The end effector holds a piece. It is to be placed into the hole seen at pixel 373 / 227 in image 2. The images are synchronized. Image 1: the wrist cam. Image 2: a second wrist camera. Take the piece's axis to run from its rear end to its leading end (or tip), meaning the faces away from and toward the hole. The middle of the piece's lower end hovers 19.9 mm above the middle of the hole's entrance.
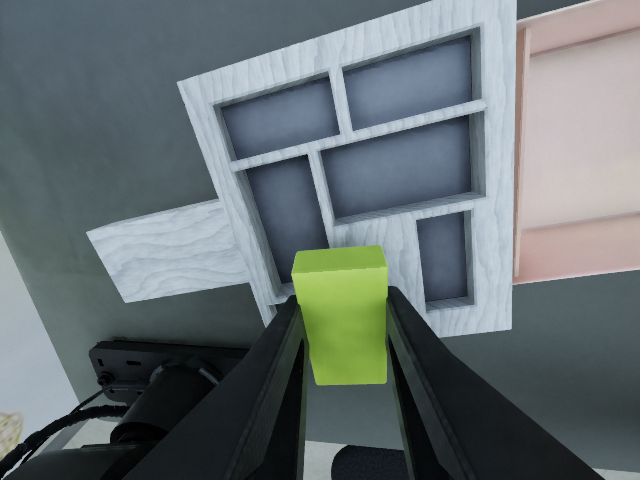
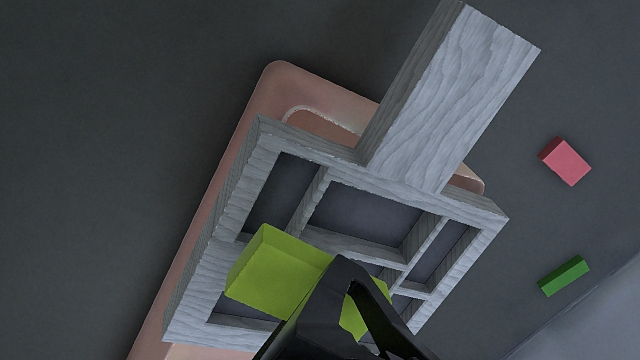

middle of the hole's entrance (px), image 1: (289, 233)
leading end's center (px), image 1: (344, 309)
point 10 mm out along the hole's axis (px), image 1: (284, 241)
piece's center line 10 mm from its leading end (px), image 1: (345, 330)
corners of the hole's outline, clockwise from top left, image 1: (232, 171), (308, 152), (339, 288), (273, 298)
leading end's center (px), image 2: (308, 277)
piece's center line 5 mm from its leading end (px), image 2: (309, 286)
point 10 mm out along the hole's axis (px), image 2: (381, 242)
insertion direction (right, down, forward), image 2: [-0.23, -0.54, 0.81]
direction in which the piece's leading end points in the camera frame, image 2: [-0.07, -0.48, 0.87]
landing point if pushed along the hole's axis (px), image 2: (298, 245)
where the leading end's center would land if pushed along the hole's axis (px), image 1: (344, 283)
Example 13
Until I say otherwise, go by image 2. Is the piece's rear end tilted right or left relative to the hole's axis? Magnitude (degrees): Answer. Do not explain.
left, 7°
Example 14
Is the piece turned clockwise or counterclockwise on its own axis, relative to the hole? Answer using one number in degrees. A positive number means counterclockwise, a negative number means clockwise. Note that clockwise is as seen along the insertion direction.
-7
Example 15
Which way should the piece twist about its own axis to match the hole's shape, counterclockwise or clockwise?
counterclockwise
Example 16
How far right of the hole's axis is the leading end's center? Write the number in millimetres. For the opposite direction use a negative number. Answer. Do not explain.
-33.5
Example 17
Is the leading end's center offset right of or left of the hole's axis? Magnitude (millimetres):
left, 33.5 mm
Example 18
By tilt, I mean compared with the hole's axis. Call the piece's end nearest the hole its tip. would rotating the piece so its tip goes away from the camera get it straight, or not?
no
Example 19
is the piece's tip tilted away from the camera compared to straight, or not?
yes
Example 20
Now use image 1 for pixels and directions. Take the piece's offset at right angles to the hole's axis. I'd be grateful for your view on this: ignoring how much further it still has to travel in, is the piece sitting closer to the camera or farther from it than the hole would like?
farther
